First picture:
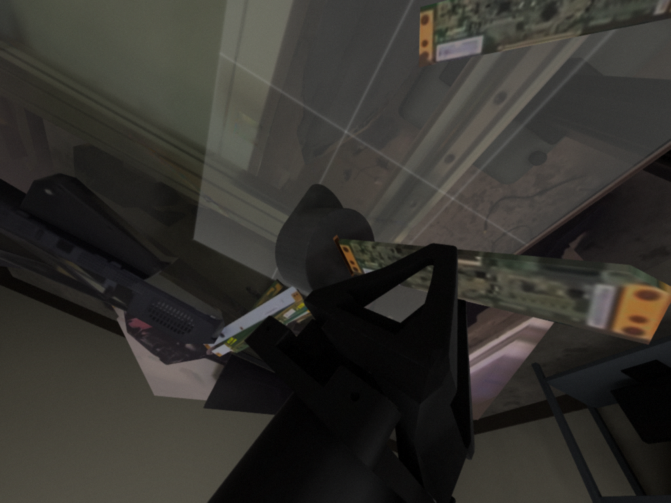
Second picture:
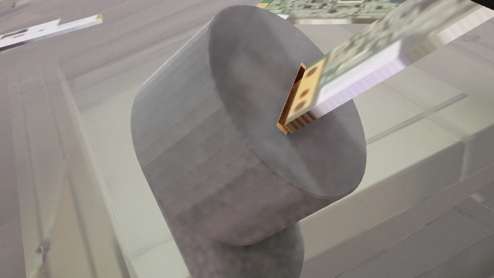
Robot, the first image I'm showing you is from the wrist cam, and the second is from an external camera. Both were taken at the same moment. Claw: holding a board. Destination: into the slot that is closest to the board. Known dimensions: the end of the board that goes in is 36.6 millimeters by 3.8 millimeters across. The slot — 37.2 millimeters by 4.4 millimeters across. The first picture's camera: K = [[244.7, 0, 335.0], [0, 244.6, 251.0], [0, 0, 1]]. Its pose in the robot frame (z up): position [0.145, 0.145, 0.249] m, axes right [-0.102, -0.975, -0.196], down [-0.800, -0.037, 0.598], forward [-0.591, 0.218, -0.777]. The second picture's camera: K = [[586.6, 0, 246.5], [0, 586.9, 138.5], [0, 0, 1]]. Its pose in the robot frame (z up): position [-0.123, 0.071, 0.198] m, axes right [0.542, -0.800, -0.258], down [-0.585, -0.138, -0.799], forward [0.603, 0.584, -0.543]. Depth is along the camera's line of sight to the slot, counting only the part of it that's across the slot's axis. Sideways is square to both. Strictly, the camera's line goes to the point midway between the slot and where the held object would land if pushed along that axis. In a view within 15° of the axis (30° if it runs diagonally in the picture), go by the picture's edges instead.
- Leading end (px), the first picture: (347, 257)
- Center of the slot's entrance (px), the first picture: (344, 256)
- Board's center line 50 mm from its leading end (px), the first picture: (401, 266)
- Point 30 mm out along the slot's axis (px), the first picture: (373, 262)
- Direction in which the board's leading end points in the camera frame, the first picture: [-0.70, -0.11, 0.71]
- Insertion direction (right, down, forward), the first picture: [-0.66, -0.13, 0.74]
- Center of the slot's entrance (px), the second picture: (294, 96)
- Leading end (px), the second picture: (298, 98)
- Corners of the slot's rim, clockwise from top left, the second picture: (300, 65), (308, 73), (287, 130), (278, 122)
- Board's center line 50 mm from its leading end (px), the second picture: (420, 22)
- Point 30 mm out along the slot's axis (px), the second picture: (359, 49)
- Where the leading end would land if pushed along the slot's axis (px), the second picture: (296, 100)
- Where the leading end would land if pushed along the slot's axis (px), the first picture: (346, 257)
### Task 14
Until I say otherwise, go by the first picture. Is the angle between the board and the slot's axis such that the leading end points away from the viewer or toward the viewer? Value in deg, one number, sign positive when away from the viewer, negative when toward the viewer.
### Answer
-2
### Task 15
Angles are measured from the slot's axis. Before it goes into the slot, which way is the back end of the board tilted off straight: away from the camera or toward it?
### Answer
The back end is tilted 2° away from the camera.
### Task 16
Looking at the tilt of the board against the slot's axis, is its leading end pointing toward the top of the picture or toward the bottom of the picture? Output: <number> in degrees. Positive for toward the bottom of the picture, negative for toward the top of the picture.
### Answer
2
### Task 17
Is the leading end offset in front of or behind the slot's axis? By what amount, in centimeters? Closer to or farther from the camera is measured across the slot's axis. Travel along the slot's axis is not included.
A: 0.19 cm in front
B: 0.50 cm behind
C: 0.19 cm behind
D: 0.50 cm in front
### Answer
C
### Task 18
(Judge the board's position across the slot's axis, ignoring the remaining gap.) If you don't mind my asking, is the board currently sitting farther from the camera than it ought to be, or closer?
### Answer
farther
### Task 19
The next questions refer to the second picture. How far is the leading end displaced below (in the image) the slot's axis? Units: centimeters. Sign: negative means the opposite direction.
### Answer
0.16
